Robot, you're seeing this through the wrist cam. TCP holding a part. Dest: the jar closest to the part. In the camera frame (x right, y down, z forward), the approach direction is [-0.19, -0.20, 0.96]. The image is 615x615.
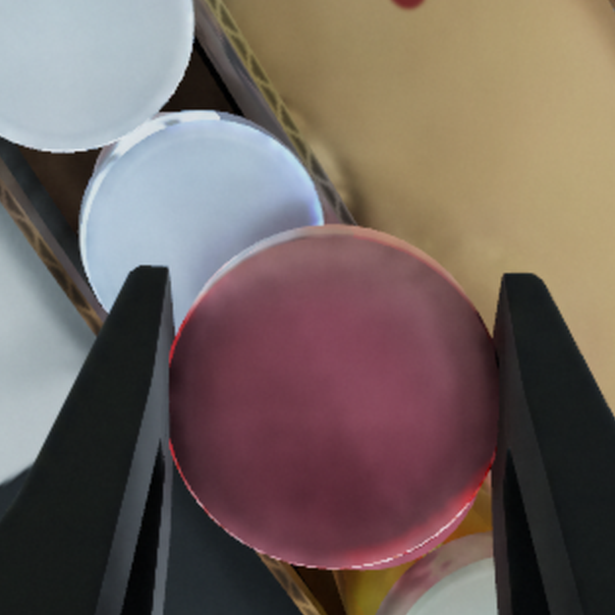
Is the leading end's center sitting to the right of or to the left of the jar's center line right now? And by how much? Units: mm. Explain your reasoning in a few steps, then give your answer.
Leading end at [332, 385], jar at [376, 463]
Gap along the axis ≈ 23.4 mm
Pushed straight on, it lands at [279, 320]
Its miss has a component of 99.5 px left
Scale that way ≈ 9.02 px/mm
Offset = 99.5 / 9.02 = 11.0 mm
Final answer: left, 11.0 mm
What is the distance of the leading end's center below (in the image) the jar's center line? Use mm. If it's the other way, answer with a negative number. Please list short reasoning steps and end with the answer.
Leading end at [332, 385], jar at [376, 463]
Gap along the axis ≈ 23.4 mm
Pushed straight on, it lands at [279, 320]
Its miss has a component of 148.1 px toward the top of the picture
Scale that way ≈ 8.88 px/mm
Offset = 148.1 / 8.88 = 16.7 mm
Final answer: -16.7
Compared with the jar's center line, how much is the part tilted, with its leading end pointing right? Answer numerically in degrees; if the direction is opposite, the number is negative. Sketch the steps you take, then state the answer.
Leading end at [332, 385]
10 mm back along its center line: [332, 406]
If it were straight, that would be at [359, 418]
The difference has a component of 26.0 px left
At about 11.04 px/mm, that's 26.0 / 11.04 = 2.4 mm
Its tail end leans asin(2.4 / 10) = 14° that way, so its leading end points right
Final answer: 14
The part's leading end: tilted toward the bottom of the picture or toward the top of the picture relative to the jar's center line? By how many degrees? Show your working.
Leading end at [332, 385]
10 mm back along its center line: [332, 406]
If it were straight, that would be at [359, 418]
The difference has a component of 12.7 px toward the top of the picture
At about 10.85 px/mm, that's 12.7 / 10.85 = 1.2 mm
Its tail end leans asin(1.2 / 10) = 7° that way, so its leading end points toward the bottom of the picture
Final answer: down, 7°
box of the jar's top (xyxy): [265, 354, 484, 570]
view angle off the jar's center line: 25°
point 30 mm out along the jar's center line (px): [462, 571]
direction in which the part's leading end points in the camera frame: [0.05, -0.09, 0.99]
